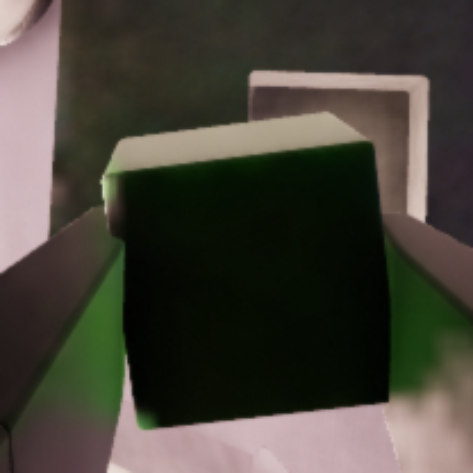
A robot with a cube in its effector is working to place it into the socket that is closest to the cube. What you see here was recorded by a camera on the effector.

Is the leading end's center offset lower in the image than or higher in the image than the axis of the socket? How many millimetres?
Lower, 10.4 mm
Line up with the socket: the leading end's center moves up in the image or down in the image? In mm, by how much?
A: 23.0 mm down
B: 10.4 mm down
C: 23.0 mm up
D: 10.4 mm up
D
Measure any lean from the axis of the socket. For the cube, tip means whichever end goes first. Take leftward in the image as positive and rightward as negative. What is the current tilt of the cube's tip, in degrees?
3.2°
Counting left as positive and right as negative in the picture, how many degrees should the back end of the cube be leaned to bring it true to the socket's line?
3.2°
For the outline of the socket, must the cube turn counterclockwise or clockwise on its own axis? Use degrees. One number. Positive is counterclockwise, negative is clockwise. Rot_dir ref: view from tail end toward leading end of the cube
-9.6
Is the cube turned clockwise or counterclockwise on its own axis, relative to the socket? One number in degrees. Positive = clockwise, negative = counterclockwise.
-9.6
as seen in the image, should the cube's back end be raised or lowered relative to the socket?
it should be raised.
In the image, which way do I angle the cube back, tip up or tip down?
Tip down
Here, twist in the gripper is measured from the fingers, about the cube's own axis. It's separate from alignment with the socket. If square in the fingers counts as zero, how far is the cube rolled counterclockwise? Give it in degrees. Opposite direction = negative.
8.6
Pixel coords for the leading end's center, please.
[236, 229]
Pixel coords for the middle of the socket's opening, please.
[335, 161]
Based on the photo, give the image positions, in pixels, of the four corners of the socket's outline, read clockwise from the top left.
[249, 70], [429, 76], [424, 254], [242, 245]
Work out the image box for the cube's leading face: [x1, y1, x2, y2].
[116, 110, 354, 343]
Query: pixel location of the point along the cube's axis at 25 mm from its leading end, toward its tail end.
[251, 285]
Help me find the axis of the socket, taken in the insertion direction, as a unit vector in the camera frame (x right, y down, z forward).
[0.09, 0.08, 0.99]
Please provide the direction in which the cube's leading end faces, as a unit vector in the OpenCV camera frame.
[0.04, -0.14, 0.99]
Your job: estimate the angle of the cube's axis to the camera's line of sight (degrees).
13.5°
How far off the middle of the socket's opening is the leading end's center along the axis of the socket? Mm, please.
Hard to tell when looking along the axis: roughly 25 to 41 mm. A look from the side would settle it.
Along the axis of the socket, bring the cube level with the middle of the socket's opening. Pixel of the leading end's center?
[236, 228]
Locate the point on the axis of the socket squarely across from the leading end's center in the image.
[359, 146]
